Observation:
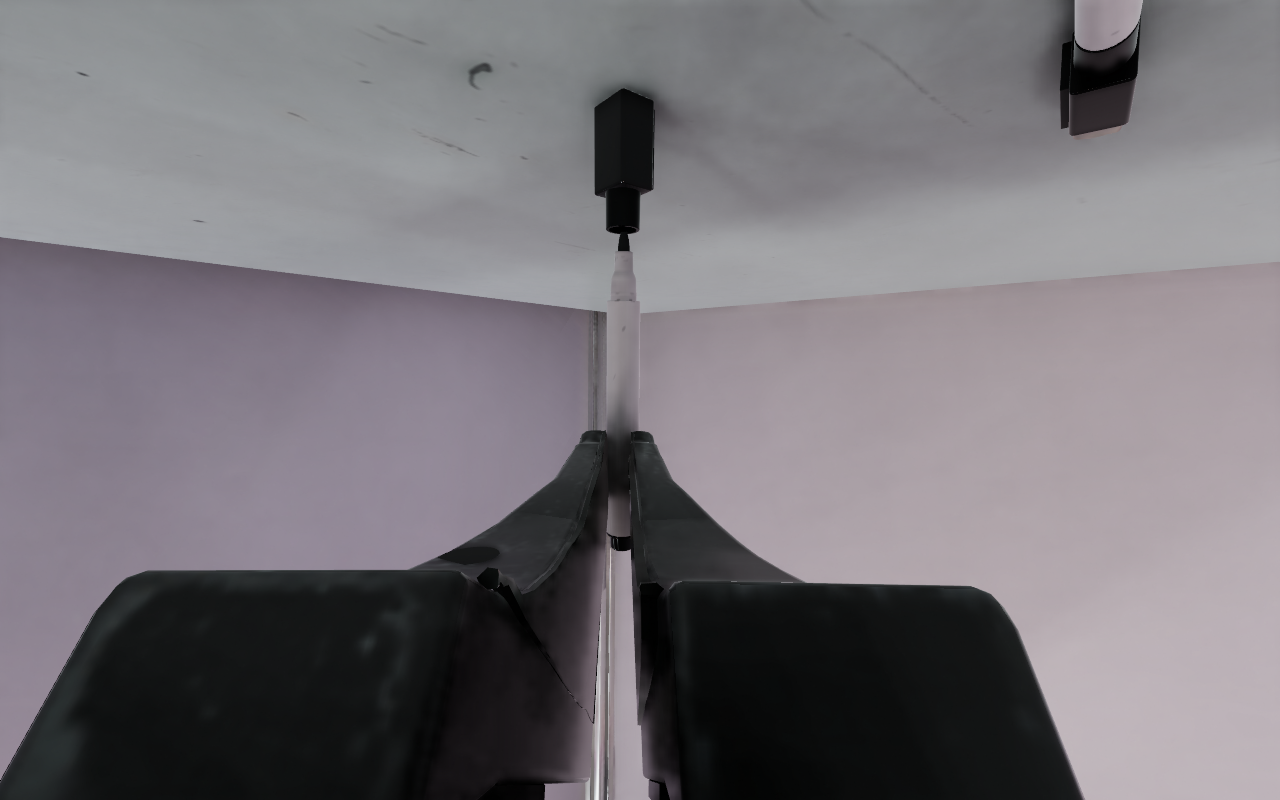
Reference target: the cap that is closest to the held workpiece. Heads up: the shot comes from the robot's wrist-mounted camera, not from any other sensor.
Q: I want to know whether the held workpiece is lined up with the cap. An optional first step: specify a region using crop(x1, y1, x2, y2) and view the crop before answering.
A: crop(540, 170, 710, 340)
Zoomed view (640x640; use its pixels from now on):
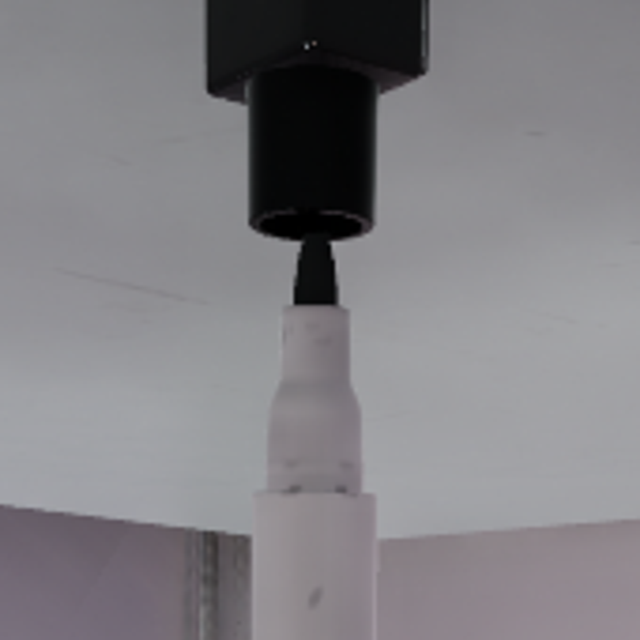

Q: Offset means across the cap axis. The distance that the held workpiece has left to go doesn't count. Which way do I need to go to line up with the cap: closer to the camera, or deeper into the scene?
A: Deeper into the scene.

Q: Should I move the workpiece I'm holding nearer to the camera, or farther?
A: I should move it farther.

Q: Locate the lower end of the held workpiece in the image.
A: (316, 231)

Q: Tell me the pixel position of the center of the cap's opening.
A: (311, 226)

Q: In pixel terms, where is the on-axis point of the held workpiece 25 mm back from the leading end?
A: (314, 589)

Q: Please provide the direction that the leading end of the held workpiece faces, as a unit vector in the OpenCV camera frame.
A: [0.01, -0.99, -0.16]

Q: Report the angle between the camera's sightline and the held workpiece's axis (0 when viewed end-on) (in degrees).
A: 81°

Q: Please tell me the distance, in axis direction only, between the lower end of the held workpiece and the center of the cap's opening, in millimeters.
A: 1.2 mm

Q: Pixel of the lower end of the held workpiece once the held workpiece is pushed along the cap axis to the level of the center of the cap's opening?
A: (316, 215)
